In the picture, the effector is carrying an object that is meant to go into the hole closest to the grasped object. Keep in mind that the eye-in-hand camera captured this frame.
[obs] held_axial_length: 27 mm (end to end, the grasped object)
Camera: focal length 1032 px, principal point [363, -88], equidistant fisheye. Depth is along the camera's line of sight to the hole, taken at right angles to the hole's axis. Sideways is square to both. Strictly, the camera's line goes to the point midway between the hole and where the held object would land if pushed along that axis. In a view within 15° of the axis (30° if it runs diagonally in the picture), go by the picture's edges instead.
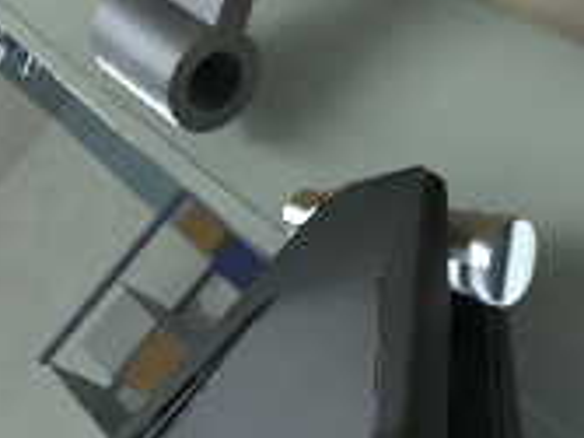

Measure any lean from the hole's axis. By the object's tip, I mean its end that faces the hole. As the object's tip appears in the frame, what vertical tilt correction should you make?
Tip tilted up
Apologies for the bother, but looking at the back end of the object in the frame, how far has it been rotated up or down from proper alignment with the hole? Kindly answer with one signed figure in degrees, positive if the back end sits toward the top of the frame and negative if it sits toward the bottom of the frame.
+18°
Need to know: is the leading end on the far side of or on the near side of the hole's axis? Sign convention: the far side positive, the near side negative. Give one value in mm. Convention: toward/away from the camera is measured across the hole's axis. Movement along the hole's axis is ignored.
-4.0
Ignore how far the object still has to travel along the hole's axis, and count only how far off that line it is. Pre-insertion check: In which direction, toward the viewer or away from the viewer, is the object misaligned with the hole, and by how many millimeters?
Toward the viewer, 4.0 mm
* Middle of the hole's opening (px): [215, 81]
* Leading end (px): [300, 216]
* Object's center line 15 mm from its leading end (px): [411, 240]
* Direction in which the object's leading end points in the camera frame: [-0.78, 0.02, 0.63]
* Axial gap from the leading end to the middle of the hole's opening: 26.8 mm
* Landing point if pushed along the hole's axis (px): [164, 113]
